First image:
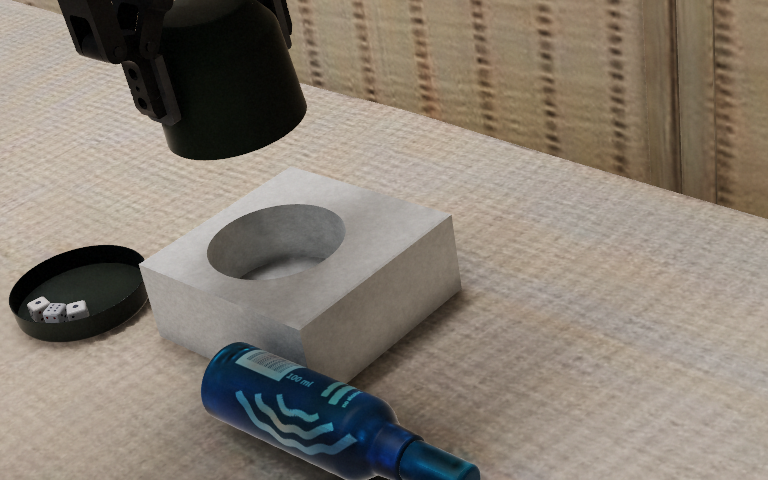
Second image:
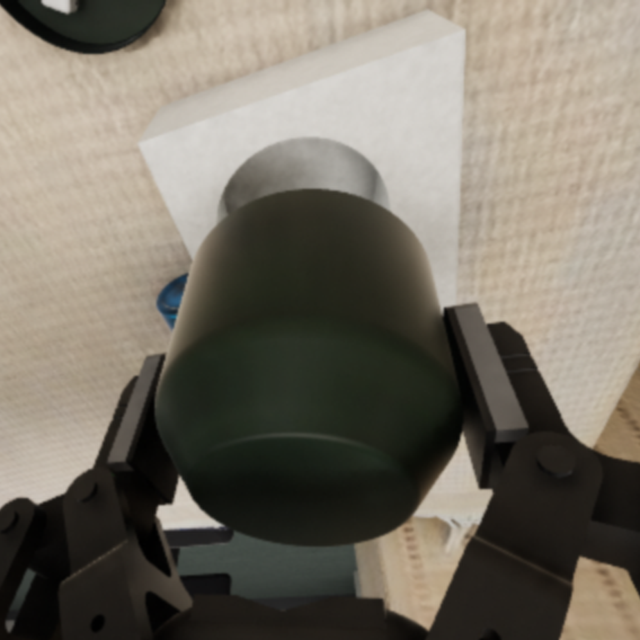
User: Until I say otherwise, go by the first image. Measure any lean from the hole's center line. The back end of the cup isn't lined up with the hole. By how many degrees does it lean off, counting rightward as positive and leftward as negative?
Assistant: -4°
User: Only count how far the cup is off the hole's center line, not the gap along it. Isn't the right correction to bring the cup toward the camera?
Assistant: Yes
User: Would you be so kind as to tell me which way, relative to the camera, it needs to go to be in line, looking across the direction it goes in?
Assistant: Toward the camera
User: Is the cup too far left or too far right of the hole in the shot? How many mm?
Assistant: Left, 6.5 mm
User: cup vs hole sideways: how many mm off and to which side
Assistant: 6.5 mm, left
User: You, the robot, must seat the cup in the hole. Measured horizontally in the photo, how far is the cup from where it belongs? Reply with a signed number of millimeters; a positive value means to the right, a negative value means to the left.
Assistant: -6.5 mm
